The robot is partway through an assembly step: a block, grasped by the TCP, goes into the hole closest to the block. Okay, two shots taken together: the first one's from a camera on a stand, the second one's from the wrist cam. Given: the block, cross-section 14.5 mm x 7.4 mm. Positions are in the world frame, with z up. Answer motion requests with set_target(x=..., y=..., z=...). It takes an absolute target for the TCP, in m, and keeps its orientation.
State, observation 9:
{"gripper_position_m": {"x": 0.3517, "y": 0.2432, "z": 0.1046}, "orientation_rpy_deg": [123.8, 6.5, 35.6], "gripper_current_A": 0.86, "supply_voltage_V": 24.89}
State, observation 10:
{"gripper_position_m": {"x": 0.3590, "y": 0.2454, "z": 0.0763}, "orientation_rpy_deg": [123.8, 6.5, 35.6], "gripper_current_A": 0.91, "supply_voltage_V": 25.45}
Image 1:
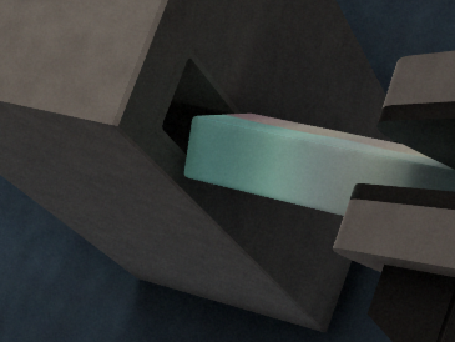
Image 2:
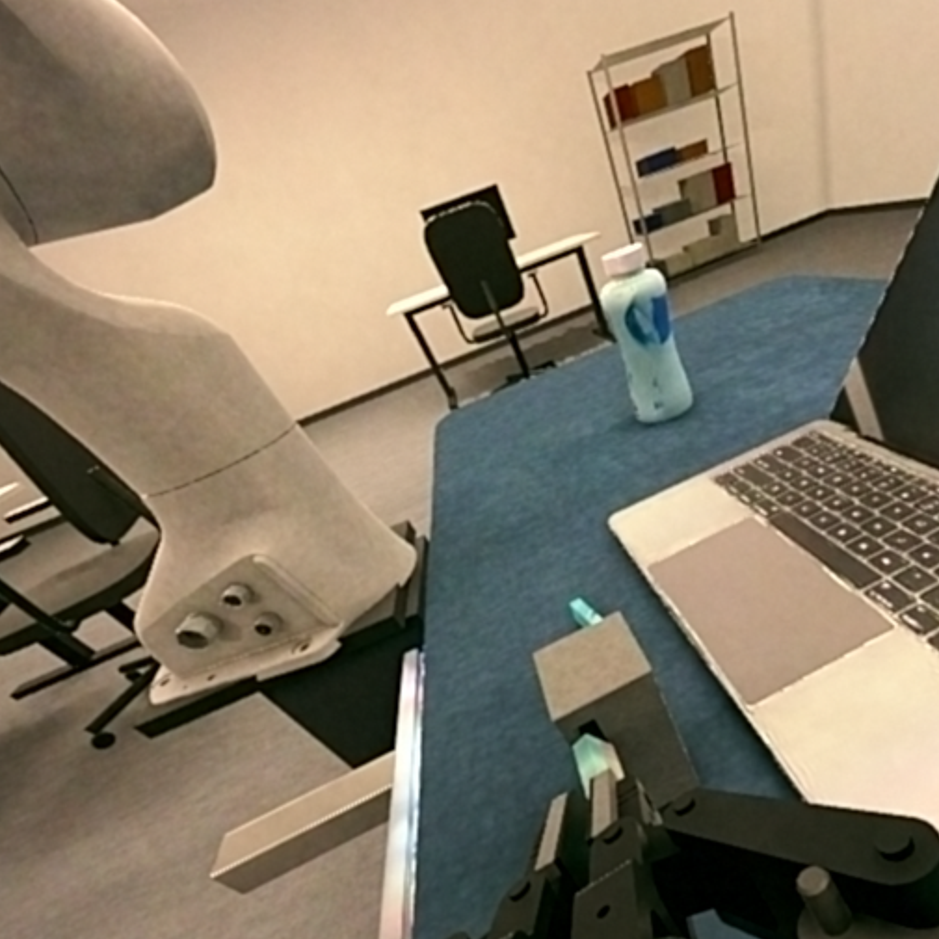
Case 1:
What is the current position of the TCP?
{"x": 0.3590, "y": 0.2454, "z": 0.0763}
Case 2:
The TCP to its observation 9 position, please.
set_target(x=0.3517, y=0.2432, z=0.1046)
